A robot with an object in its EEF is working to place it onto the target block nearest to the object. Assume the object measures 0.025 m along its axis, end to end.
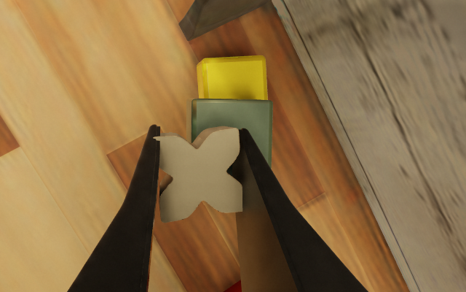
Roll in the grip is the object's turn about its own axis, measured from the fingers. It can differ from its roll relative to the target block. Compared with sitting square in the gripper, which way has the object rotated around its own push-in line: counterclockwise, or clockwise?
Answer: It has rotated counterclockwise, by 9 degrees.
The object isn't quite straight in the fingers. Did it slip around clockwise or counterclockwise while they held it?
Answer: It slipped around counterclockwise, 9 degrees.
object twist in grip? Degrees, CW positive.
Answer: -9°
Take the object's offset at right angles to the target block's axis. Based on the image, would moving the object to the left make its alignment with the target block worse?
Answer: Yes
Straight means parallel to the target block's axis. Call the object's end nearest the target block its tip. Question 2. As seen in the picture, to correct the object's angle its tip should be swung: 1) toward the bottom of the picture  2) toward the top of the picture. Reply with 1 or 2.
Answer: 2
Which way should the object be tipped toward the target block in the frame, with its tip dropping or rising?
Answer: rising
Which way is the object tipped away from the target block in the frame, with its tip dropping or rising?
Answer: dropping
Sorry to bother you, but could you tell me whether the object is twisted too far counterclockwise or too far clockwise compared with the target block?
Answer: Counterclockwise
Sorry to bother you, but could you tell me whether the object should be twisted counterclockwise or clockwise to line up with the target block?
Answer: Clockwise
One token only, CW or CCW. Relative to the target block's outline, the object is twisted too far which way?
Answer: CCW
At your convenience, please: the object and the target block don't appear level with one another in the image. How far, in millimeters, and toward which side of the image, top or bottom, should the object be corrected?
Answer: Toward the top, 7.7 mm
